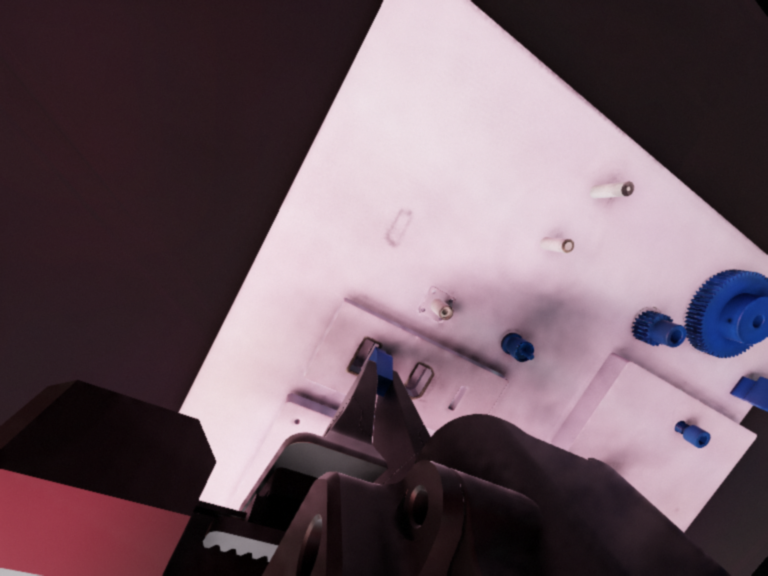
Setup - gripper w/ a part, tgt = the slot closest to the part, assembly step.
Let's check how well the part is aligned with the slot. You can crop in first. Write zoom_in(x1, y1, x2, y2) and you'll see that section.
zoom_in(330, 310, 430, 410)
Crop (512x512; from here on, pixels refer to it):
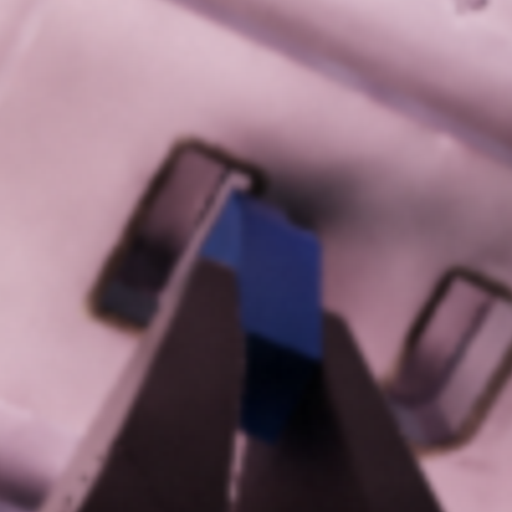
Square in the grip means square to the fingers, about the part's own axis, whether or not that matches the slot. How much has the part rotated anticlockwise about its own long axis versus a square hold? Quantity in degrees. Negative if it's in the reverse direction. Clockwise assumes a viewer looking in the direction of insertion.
0
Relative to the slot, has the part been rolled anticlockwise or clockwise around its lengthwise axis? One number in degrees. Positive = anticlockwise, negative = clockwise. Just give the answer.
+1
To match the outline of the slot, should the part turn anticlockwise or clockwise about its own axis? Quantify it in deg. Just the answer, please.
Clockwise, 1°
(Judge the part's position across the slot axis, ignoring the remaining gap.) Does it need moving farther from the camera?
No.
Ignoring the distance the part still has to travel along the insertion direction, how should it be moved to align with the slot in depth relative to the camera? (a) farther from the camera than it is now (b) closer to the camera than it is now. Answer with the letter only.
b
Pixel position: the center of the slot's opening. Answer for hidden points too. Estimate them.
(175, 242)
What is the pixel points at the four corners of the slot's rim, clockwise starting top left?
(185, 146), (255, 179), (165, 336), (95, 306)
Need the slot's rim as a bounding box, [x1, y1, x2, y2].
[95, 146, 255, 336]
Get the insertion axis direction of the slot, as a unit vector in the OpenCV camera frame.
[-0.17, -0.22, 0.96]
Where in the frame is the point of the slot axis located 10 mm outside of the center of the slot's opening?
(185, 283)
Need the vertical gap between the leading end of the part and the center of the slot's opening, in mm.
0.8 mm
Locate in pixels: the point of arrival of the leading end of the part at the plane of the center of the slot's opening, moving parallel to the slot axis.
(219, 265)
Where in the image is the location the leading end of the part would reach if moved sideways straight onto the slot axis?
(176, 245)
